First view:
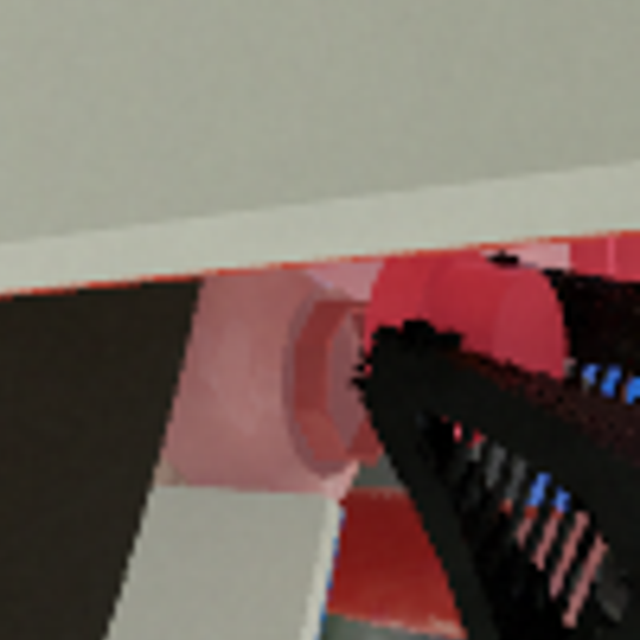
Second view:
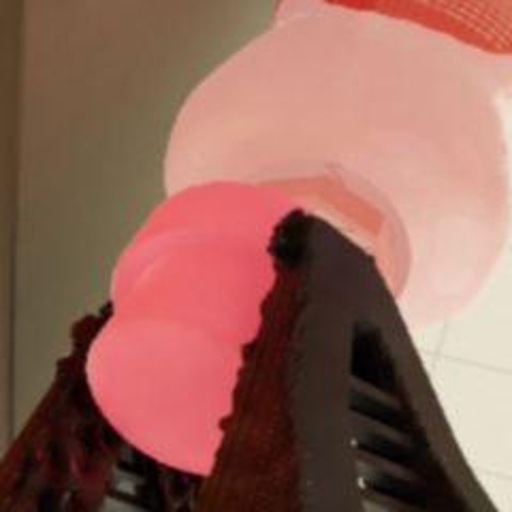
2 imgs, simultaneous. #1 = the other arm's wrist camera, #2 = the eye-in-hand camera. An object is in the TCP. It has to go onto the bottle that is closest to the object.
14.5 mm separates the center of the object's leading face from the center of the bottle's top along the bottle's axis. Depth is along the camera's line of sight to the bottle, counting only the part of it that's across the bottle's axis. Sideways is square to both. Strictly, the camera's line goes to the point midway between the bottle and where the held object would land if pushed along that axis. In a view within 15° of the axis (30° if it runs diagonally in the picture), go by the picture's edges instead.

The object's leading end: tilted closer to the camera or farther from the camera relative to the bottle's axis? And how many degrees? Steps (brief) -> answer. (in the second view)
If it were straight, the object would be seen about 36° from end-on
It's seen about 41° from end-on
Its tail end leans 41 - 36 = 5° farther from the camera, so its leading end points closer to the camera
Final answer: 5° closer
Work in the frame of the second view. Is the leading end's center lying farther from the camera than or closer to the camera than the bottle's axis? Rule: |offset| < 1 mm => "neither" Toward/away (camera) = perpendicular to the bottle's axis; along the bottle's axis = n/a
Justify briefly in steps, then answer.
The second view: leading end at (248, 287), bottle at (298, 275)
The first view: leading end at (417, 343), bottle at (364, 381)
Let g be the gap along the axis, d the offset away from the second view's camera, and s the offset to the right in the second view
s ≈ -6.2 mm
In the second view it looks 4.8 mm out along the axis: 0.56 g + 0.83 d + 0.03 s = 4.8
In the first view it looks 10.7 mm out along the axis: 0.84 g - 0.33 d + 0.43 s = 10.7
Solving: g = 14.4 mm, d = -3.7 mm
Final answer: Closer
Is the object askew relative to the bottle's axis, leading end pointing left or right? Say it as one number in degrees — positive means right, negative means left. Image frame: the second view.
1
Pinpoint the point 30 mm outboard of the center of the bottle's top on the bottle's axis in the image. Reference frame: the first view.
(492, 385)
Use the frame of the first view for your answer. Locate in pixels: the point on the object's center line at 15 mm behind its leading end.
(480, 350)
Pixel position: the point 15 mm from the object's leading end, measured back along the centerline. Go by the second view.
(213, 348)
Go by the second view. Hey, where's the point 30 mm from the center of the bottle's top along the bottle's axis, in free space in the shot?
(247, 383)
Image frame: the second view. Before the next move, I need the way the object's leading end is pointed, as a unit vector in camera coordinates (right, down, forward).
[0.32, -0.40, 0.86]
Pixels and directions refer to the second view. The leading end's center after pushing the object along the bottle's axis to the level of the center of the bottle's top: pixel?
(273, 241)
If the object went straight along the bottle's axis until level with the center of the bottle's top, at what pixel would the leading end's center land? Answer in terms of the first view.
(357, 343)
